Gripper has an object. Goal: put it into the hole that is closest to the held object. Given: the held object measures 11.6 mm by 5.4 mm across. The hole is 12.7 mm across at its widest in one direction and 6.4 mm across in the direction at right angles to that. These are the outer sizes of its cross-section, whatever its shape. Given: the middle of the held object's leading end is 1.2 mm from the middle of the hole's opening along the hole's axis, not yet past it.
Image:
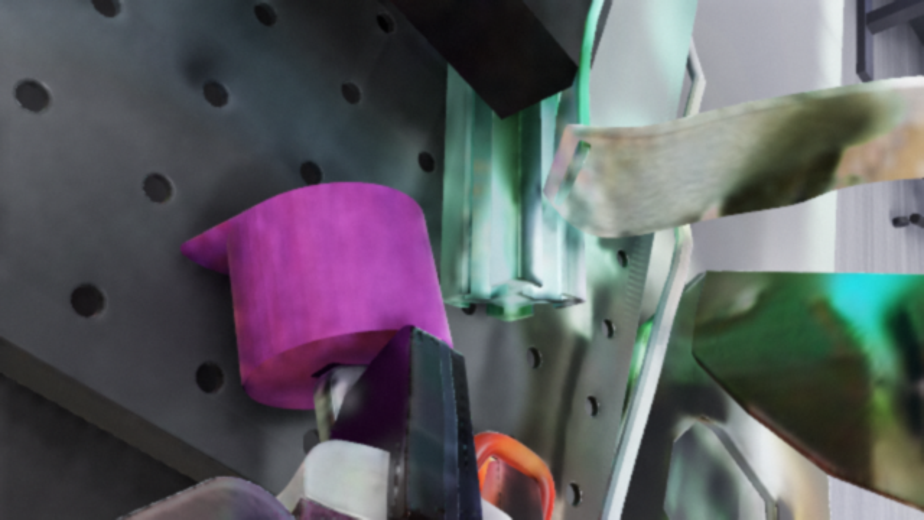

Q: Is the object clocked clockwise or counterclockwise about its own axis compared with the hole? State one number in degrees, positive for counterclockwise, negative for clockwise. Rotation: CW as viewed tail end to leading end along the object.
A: 10
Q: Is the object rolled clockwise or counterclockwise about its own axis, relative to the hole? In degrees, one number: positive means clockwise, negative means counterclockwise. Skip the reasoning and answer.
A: -10
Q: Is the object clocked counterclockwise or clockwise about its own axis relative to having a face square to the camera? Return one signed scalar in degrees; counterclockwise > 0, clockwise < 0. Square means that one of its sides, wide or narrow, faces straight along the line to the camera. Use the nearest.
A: -31
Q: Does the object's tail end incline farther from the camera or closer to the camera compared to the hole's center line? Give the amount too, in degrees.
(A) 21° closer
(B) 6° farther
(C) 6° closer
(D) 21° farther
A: B
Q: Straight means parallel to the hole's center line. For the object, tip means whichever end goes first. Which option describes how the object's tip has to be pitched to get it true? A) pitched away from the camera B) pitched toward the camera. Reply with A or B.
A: A
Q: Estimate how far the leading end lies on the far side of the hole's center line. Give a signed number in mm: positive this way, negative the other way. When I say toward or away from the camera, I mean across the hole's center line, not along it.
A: -6
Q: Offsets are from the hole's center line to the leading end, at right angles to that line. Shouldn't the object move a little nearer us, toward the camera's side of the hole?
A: No
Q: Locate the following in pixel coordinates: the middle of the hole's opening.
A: (350, 372)
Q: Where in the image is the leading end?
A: (347, 367)
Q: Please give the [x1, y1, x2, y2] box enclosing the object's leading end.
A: [312, 362, 382, 373]
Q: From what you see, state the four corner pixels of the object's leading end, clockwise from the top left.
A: (312, 373), (328, 363), (382, 362), (365, 371)
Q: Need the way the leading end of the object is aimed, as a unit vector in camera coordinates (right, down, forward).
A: [-0.20, -0.92, 0.33]
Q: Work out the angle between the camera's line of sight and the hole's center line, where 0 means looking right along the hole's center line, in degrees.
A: 70
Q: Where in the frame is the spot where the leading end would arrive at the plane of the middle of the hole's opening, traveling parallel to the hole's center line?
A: (346, 360)
